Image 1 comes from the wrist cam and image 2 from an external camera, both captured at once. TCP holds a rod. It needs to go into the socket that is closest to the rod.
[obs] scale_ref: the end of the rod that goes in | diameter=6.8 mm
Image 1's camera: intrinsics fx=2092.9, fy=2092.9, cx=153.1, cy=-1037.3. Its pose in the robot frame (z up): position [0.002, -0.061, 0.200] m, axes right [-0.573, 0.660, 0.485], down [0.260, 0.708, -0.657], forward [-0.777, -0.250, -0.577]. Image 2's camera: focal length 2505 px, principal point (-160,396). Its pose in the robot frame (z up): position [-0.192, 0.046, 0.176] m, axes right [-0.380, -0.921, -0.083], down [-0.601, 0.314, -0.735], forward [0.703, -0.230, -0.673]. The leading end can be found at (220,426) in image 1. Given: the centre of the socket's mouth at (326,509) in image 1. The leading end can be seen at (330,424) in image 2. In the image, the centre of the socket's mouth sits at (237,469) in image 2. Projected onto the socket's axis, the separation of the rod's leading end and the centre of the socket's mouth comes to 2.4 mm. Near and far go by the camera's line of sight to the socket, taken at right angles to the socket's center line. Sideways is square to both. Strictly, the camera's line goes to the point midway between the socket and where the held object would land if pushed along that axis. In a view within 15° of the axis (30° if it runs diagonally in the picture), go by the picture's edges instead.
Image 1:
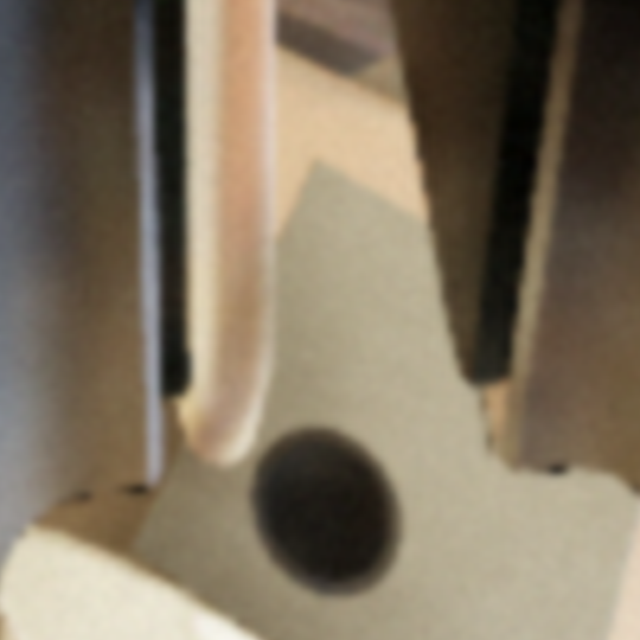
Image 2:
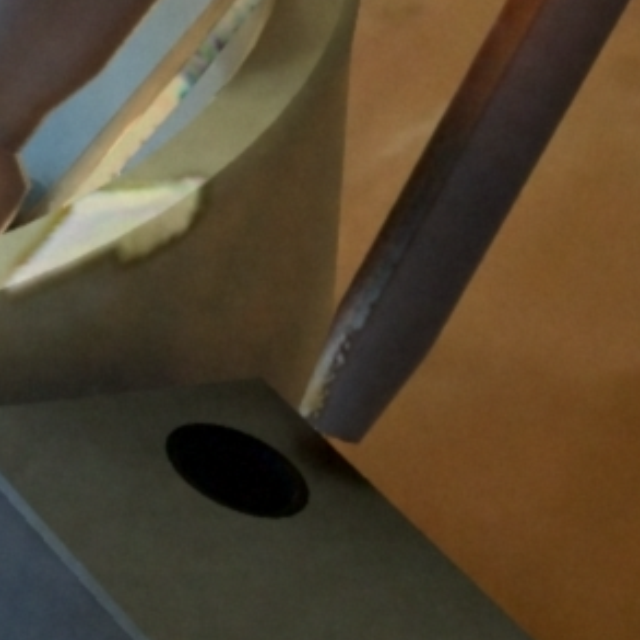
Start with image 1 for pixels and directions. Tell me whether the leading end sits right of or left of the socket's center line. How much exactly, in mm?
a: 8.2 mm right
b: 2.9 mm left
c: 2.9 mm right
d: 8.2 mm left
d
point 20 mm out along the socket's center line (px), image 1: (395,328)
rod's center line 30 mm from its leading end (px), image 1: (217,126)
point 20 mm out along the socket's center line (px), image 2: (357,219)
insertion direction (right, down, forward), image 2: [-0.29, 0.80, 0.52]
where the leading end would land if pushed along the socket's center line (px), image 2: (316,452)
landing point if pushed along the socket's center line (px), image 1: (214,446)
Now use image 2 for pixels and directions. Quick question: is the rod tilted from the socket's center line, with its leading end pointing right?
no
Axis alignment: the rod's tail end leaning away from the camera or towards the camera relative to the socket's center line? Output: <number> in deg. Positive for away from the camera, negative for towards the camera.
11
